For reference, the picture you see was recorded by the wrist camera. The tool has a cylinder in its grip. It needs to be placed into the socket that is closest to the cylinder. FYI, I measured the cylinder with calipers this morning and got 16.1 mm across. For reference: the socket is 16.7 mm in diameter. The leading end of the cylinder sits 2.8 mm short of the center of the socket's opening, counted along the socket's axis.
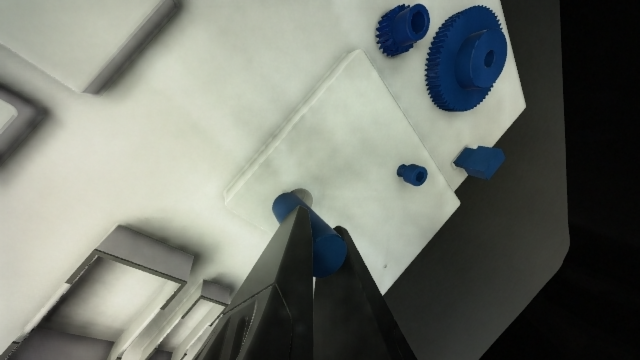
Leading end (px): (286, 206)
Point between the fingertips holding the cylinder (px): (311, 221)
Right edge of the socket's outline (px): (313, 200)
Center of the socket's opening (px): (298, 202)
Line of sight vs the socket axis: 29°
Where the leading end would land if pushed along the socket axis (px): (285, 204)

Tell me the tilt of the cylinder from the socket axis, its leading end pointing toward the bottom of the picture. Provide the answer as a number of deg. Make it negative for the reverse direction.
4

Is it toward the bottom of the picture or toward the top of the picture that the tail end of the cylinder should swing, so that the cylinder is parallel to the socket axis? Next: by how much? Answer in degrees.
Down, 4°
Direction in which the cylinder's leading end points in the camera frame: [-0.41, -0.23, 0.88]
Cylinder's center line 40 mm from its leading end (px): (316, 243)
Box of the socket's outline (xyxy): [284, 188, 312, 215]

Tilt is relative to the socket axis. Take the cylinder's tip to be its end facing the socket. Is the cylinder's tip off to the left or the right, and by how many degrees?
The left, 3°

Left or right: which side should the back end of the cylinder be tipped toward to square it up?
Left
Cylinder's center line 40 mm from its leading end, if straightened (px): (311, 250)
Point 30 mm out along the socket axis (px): (318, 229)
